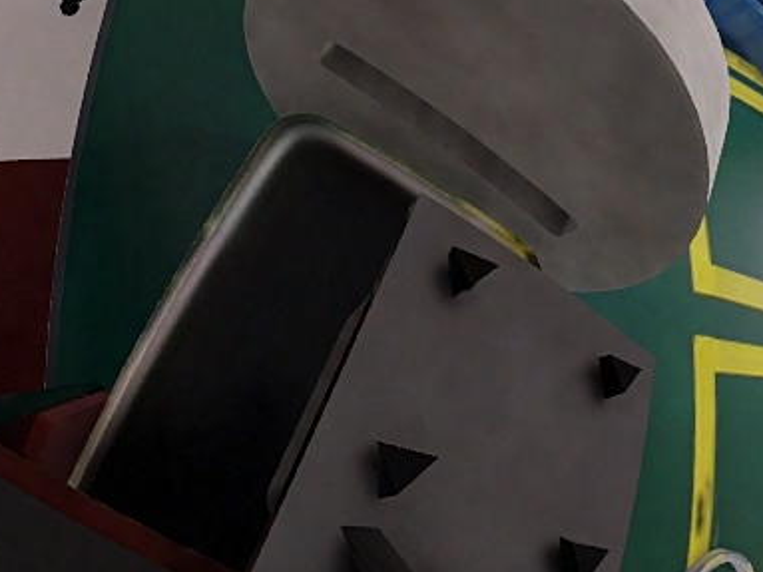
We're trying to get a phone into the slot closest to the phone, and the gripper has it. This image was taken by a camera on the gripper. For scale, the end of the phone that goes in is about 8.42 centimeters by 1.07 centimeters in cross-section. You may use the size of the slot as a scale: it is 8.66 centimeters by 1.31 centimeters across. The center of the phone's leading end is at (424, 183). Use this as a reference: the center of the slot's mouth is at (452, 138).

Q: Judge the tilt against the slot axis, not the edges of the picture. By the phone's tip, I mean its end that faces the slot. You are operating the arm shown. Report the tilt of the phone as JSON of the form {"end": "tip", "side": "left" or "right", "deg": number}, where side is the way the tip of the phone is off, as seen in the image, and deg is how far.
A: {"end": "tip", "side": "left", "deg": 5.3}
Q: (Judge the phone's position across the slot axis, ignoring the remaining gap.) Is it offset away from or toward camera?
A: Away
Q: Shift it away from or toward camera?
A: Toward
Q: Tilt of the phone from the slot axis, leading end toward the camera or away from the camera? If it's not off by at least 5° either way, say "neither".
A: neither
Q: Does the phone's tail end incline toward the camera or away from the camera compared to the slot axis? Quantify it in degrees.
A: Toward, 1.0°
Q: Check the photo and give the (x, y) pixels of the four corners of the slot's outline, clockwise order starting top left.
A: (327, 37), (582, 226), (556, 238), (317, 63)
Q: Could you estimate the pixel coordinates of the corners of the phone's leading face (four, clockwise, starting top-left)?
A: (310, 106), (540, 249), (520, 258), (302, 125)
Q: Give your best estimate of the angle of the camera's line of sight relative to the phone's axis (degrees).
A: 58.0°
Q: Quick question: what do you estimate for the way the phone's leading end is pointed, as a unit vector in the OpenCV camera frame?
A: [0.45, -0.89, 0.13]
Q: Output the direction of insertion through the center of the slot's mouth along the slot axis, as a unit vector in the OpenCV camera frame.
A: [0.53, -0.84, 0.12]
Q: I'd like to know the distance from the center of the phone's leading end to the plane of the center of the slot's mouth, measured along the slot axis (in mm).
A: 16.7 mm
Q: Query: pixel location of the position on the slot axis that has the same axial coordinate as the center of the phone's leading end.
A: (425, 179)
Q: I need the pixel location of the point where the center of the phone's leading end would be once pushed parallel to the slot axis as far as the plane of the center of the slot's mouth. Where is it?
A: (451, 142)
